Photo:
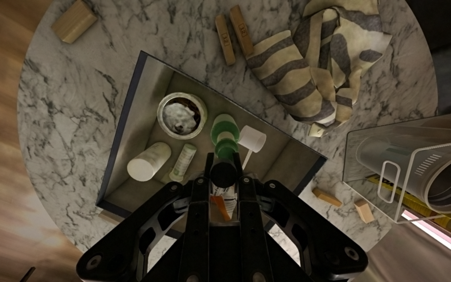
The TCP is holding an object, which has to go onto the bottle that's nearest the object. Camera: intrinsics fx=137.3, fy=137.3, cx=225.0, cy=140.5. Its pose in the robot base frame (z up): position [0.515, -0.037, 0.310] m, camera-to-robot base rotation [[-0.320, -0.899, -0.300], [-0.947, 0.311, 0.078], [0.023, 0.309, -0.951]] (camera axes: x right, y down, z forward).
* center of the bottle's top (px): [227, 156]
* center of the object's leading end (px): [223, 169]
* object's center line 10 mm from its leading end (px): [223, 173]
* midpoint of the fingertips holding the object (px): [223, 159]
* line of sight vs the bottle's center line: 24 degrees
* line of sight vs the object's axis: 19 degrees
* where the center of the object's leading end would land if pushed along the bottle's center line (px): [223, 158]
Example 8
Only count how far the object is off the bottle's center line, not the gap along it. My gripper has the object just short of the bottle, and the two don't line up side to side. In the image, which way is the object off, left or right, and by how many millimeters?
Left, 4 mm
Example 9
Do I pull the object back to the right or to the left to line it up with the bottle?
right
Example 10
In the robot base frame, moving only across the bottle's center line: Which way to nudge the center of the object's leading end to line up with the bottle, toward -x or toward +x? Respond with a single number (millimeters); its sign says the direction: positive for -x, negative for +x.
-1
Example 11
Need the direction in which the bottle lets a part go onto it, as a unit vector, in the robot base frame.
[0.00, 0.00, -1.00]
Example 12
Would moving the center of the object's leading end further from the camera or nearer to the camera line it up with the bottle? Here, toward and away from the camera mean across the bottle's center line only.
nearer
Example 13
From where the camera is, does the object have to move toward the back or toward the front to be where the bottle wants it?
front
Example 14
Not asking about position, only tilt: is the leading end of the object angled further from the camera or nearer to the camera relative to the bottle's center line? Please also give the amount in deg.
10 degrees further
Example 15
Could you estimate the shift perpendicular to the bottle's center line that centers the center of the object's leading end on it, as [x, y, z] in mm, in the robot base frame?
[1.5, -5.0, 0.0]
